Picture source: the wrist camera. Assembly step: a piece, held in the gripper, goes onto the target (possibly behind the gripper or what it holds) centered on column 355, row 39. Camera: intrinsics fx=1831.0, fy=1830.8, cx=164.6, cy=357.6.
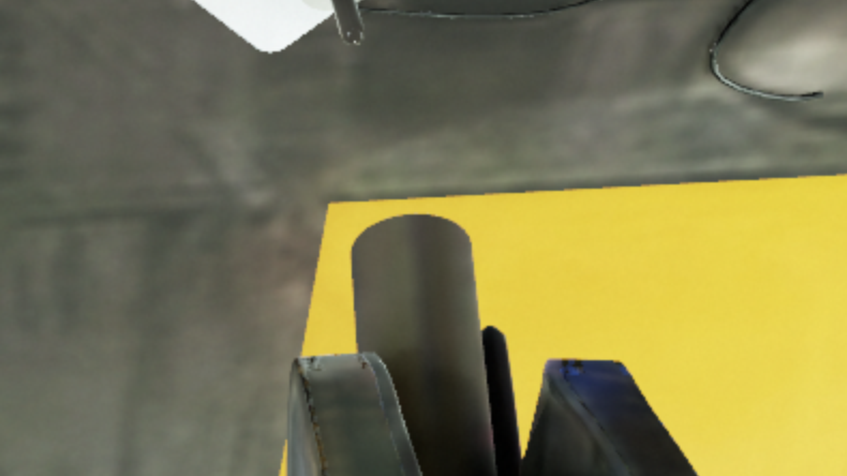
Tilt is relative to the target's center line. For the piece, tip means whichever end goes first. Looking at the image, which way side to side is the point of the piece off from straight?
Right
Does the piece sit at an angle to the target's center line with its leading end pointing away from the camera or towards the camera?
Towards
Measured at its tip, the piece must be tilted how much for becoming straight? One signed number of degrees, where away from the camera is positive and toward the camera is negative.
+7°
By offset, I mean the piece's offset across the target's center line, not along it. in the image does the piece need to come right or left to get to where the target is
right
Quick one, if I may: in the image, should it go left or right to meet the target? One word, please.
right
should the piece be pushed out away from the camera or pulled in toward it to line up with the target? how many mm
pulled in toward the camera, 4 mm
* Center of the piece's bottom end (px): (410, 248)
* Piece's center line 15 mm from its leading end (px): (421, 371)
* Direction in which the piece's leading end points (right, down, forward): [0.00, -0.84, 0.54]
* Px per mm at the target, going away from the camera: 6.9
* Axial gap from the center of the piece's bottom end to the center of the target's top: 29 mm
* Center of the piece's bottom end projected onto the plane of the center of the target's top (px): (352, 67)
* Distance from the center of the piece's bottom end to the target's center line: 4 mm
